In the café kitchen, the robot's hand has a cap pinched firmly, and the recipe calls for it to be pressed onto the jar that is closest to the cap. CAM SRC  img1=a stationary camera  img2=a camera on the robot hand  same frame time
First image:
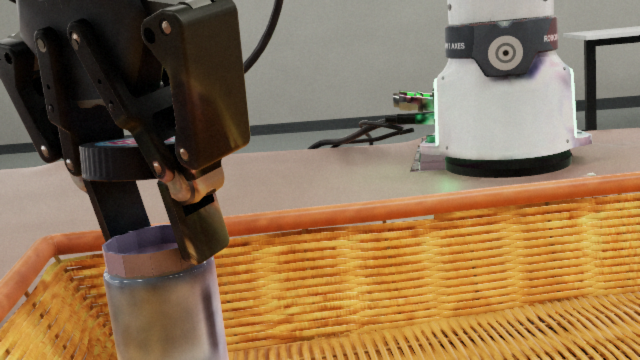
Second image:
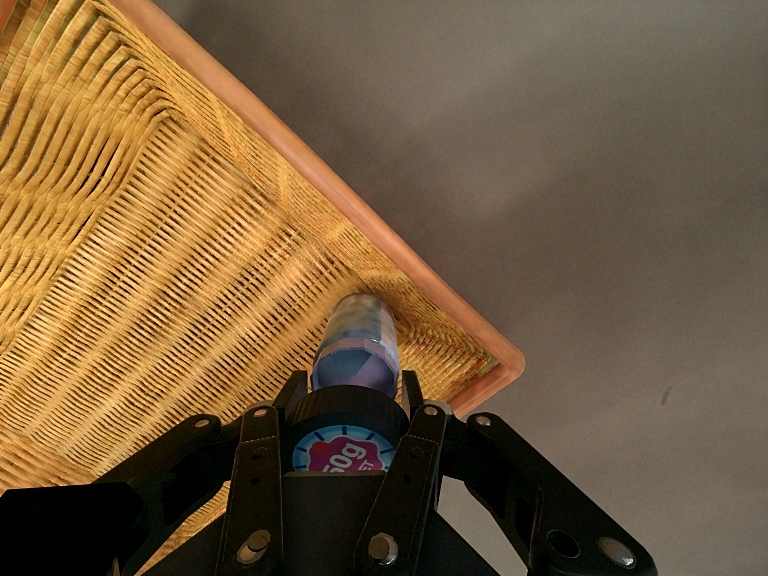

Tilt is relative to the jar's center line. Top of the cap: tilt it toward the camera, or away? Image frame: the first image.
Toward

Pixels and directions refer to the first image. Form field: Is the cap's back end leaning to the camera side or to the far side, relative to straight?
The back end leans 3° to the far side.

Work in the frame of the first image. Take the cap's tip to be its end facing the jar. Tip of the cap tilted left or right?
Left
